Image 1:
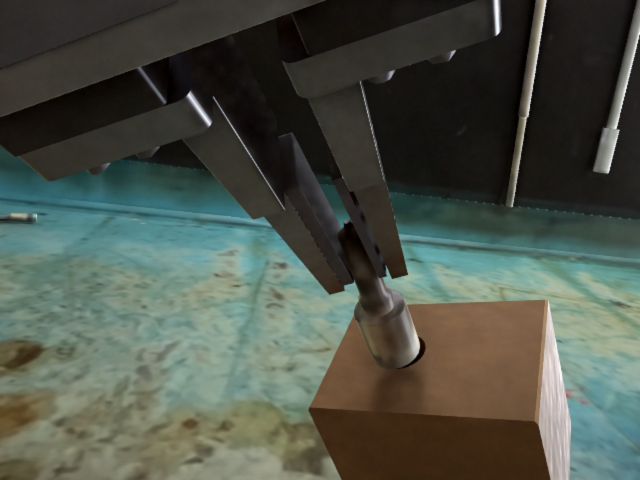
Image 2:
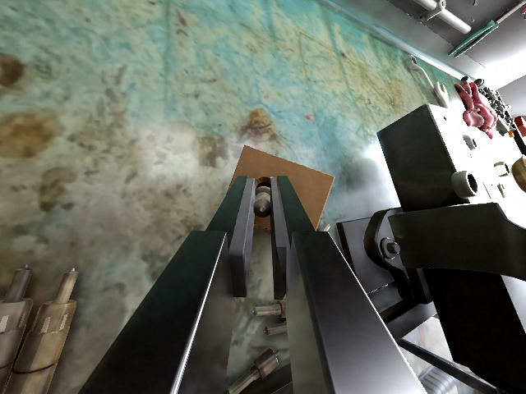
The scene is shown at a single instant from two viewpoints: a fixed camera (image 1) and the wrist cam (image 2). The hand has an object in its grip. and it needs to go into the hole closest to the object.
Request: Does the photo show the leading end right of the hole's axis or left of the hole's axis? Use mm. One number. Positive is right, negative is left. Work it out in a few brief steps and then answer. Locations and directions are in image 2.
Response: Leading end at (263, 198), hole at (264, 188)
Gap along the axis ≈ 5.8 mm
Pushed straight in, it lands at (263, 198)
Its miss has a component of 0.7 px left
Scale that way ≈ 1.61 px/mm
Offset = 0.7 / 1.61 = 0.4 mm
Final answer: -0.4
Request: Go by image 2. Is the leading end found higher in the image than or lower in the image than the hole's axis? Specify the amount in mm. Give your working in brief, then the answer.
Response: Leading end at (263, 198), hole at (264, 188)
Gap along the axis ≈ 5.8 mm
Pushed straight in, it lands at (263, 198)
Its miss has a component of 9.7 px down in the image
Scale that way ≈ 1.6 px/mm
Offset = 9.7 / 1.6 = 6.1 mm
Final answer: Lower, 6.1 mm
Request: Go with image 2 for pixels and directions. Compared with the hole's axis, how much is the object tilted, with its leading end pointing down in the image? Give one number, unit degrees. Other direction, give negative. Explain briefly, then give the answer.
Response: Leading end at (263, 198)
30 mm back along its center line: (262, 204)
If it were straight, that would be at (262, 195)
The difference has a component of 8.2 px down in the image
At about 2.35 px/mm, that's 8.2 / 2.35 = 3.5 mm
Its rear end leans asin(3.5 / 30) = 7° that way, so its leading end points up in the image
Final answer: -7
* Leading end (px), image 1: (395, 350)
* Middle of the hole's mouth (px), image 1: (400, 350)
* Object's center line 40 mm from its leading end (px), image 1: (353, 238)
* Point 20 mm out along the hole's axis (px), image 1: (381, 296)
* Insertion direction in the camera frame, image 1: [0.33, 0.83, 0.45]
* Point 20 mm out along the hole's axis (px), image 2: (264, 185)
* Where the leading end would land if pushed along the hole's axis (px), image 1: (401, 365)
